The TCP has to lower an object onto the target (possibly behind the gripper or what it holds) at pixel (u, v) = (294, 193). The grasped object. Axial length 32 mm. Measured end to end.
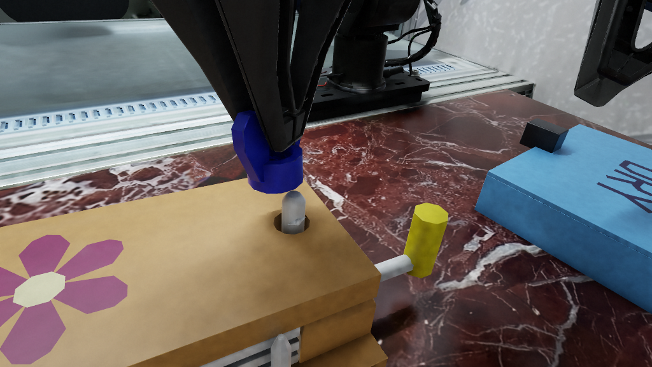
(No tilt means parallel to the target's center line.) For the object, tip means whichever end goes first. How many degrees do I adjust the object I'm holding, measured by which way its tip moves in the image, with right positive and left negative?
-3.3°
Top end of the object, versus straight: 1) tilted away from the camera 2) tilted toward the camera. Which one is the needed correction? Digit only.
2
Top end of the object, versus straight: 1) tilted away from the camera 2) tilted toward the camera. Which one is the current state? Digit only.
1
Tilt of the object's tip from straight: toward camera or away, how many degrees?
Toward, 2.7°
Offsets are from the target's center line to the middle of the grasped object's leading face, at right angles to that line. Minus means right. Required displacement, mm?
-6.9 mm
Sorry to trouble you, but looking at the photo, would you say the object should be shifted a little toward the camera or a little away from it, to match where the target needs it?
toward
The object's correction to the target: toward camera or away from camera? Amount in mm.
Toward camera, 6.3 mm.
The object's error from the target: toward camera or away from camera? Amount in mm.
Away from camera, 6.3 mm.
